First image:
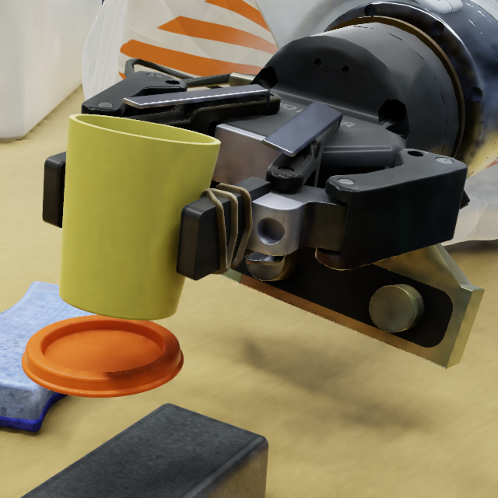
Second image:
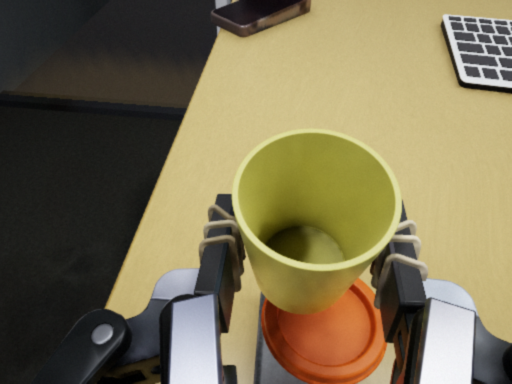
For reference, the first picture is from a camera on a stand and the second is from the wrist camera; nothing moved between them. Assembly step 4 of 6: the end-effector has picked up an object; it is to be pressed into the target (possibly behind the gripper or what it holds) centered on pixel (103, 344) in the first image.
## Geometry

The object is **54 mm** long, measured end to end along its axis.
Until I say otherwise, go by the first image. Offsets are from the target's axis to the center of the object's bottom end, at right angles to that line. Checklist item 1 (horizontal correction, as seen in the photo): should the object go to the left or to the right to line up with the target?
Left
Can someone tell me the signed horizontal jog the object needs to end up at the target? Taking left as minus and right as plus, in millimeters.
-4.5 mm
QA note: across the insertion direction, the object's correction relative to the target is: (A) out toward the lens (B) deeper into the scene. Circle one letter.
B
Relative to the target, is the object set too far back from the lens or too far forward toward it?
Too far forward toward the lens, 14.0 mm.
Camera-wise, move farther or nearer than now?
Farther
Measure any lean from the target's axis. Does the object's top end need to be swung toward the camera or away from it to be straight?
The top end needs to be swung toward the camera.
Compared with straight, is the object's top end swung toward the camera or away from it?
The top end is swung away from the camera.
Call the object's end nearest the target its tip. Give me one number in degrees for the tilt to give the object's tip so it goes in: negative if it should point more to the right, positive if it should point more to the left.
-8°
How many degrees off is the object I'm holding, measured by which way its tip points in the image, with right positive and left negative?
-8°
